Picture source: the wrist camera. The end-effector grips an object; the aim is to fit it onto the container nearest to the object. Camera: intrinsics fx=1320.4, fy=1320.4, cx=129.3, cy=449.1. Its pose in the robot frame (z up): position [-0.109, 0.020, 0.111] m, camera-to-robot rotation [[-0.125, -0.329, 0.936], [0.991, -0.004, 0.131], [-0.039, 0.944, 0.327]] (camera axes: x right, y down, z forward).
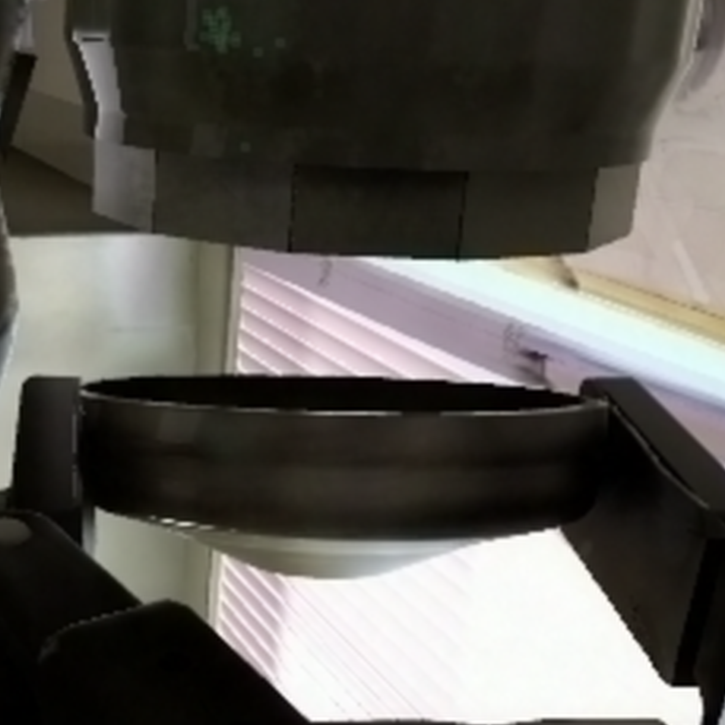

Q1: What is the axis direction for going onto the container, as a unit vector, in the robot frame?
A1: [0.00, 0.00, -1.00]
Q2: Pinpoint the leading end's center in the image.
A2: (327, 390)
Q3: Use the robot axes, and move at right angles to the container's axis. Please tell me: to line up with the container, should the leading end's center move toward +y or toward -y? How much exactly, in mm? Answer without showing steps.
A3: 0.6 mm -y
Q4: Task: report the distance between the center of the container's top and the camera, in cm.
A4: 16.0 cm
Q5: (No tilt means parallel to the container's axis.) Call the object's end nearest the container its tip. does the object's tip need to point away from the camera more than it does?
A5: no
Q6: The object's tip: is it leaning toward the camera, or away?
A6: away
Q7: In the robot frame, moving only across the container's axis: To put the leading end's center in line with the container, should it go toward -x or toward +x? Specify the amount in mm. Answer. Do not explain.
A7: 5.6 mm -x
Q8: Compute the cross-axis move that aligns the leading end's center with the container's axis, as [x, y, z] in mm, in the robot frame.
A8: [-5.6, -0.6, 0.0]
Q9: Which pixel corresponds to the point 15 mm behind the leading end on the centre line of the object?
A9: (323, 506)
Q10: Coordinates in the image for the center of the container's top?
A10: (352, 215)
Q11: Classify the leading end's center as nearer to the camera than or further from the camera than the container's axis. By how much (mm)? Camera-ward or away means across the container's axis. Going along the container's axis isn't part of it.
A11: Can't tell exactly from this view: probably between 1.0 mm further and 12.0 mm further. I'd look again from closer, or from another side.
